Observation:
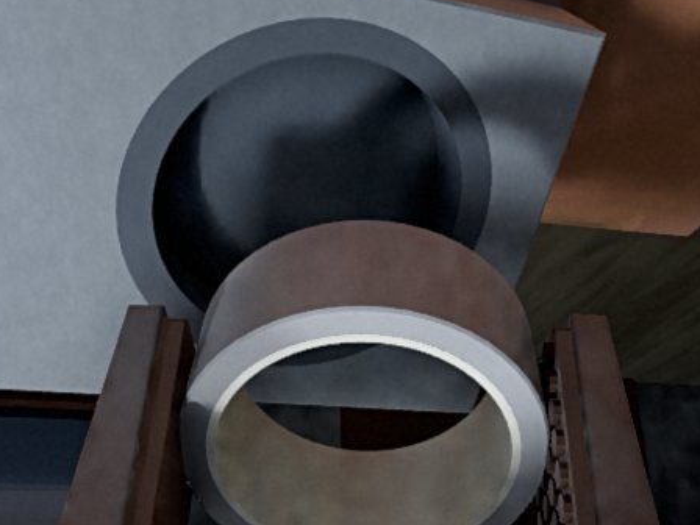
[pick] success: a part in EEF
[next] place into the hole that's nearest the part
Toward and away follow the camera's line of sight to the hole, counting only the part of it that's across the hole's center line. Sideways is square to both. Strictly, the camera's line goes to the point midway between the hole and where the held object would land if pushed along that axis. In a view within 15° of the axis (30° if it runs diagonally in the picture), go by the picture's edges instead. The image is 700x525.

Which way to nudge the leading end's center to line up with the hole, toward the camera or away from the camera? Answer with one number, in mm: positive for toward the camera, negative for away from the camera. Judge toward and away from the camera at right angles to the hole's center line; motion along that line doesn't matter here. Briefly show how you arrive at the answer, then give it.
Leading end at (366, 357), hole at (313, 205)
Gap along the axis ≈ 19.0 mm
Pushed straight in, it lands at (334, 289)
Its miss has a component of 83.9 px away from the camera
Scale that way ≈ 5.64 px/mm
Offset = 83.9 / 5.64 = 14.9 mm
Answer: 14.9
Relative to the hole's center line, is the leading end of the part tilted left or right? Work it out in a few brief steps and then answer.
Leading end at (366, 357)
10 mm back along its center line: (364, 408)
If it were straight, that would be at (386, 400)
The difference has a component of 23.3 px left
At about 7.73 px/mm, that's 23.3 / 7.73 = 3.0 mm
Its tail end leans asin(3.0 / 10) = 17° that way, so its leading end points right
Answer: right
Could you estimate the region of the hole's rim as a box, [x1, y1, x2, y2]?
[152, 53, 461, 340]
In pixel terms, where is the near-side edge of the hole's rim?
(247, 69)
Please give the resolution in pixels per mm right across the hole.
6.8
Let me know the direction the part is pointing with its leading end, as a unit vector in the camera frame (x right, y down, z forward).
[0.01, -0.53, 0.85]
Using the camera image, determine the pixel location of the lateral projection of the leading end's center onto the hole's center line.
(345, 266)
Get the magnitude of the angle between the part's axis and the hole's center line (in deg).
18°
